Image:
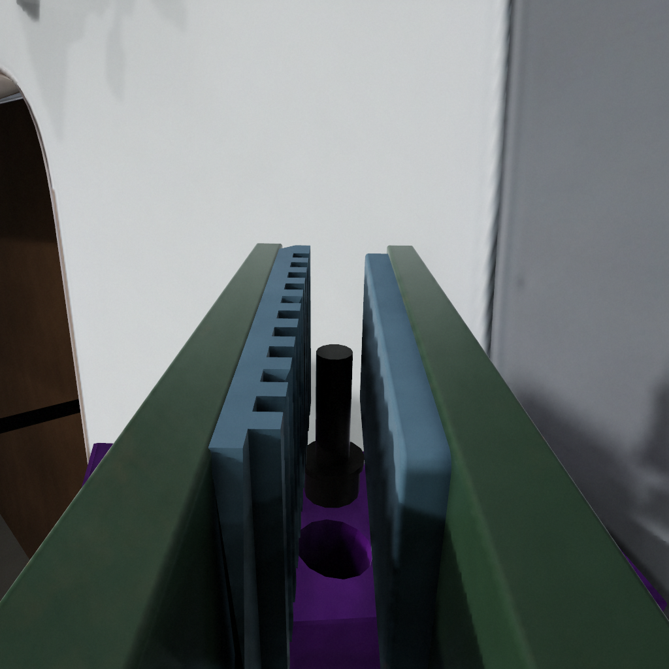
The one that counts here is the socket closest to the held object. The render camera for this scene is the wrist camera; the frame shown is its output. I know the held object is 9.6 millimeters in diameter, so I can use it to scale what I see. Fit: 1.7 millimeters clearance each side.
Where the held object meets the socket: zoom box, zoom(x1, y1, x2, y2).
zoom(130, 319, 480, 669)
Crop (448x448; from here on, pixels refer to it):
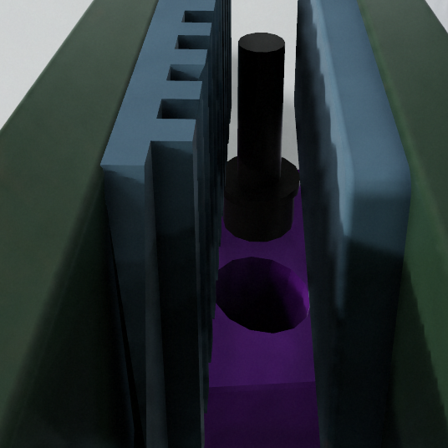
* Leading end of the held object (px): (258, 218)
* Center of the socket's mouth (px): (261, 292)
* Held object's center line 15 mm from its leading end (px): (260, 107)
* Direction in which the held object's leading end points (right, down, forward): [-0.02, 0.92, 0.40]
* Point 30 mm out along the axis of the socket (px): (313, 93)
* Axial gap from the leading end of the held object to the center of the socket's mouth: 13.8 mm
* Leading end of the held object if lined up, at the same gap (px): (283, 207)
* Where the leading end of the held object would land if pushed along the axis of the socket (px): (237, 305)
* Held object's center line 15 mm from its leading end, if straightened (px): (284, 110)
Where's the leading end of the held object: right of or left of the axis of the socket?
Left
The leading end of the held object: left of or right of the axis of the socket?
Left
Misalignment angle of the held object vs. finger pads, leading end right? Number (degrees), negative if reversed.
0
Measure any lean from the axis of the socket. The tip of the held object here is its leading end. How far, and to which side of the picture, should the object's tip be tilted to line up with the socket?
10° to the left
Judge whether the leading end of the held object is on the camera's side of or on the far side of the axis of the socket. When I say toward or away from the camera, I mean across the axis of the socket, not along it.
Camera's side
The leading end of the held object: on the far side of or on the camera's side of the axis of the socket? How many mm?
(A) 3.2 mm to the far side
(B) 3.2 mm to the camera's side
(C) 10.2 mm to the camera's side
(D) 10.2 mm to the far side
B
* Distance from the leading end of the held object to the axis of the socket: 4.2 mm
